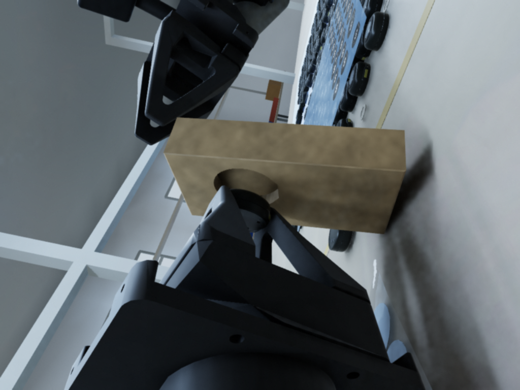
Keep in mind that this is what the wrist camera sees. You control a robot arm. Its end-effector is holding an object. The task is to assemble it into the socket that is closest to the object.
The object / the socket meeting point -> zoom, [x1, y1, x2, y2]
[180, 130, 310, 260]
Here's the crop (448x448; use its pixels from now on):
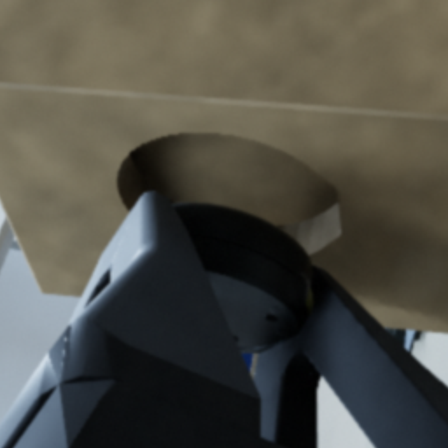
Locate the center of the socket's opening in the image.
[230, 202]
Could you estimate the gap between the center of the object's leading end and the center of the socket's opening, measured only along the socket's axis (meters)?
0.006 m
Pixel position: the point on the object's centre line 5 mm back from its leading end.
[217, 266]
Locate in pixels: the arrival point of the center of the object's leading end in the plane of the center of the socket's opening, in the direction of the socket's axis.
[233, 202]
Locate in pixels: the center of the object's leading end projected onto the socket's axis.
[222, 237]
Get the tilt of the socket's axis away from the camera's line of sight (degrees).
56.8 deg
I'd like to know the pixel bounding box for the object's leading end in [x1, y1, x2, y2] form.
[142, 193, 308, 276]
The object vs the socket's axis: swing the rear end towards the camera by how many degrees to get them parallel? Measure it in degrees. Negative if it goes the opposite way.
5.8
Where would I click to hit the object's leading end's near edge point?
[233, 198]
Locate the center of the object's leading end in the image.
[225, 236]
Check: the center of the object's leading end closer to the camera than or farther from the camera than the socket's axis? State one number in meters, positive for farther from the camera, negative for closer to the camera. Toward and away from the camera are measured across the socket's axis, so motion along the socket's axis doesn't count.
0.000
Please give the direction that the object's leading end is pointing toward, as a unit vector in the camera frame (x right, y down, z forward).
[0.21, -0.87, 0.45]
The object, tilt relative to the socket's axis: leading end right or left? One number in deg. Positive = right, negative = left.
1.8
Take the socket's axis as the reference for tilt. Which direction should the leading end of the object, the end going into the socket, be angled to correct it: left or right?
left
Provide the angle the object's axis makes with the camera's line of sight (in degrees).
64.1 deg
